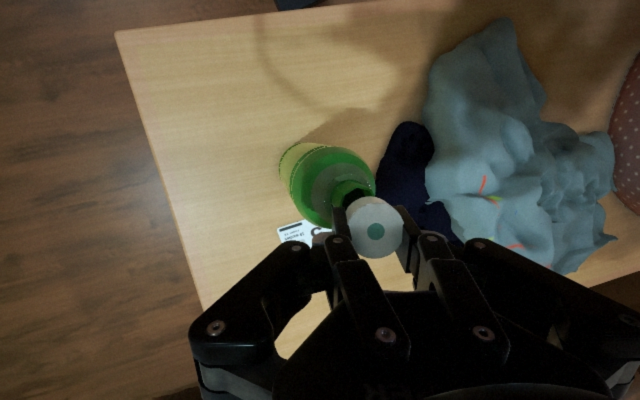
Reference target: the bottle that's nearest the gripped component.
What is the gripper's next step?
Swing the gripped component's back end 11.2° right and 2.3° toward the bottom of the picture, pivoting on its leading end. Shift the gripped component 4 mm left and 8 mm toward the top of the picture. Then push it straight on.
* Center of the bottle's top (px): (358, 205)
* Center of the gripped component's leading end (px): (368, 221)
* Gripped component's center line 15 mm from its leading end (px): (373, 228)
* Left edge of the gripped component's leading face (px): (342, 221)
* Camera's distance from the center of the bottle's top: 17.5 cm
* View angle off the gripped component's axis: 17.7°
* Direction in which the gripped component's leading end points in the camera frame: [-0.02, -0.18, 0.98]
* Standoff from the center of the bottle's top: 7 mm
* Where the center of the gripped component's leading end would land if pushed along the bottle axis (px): (364, 218)
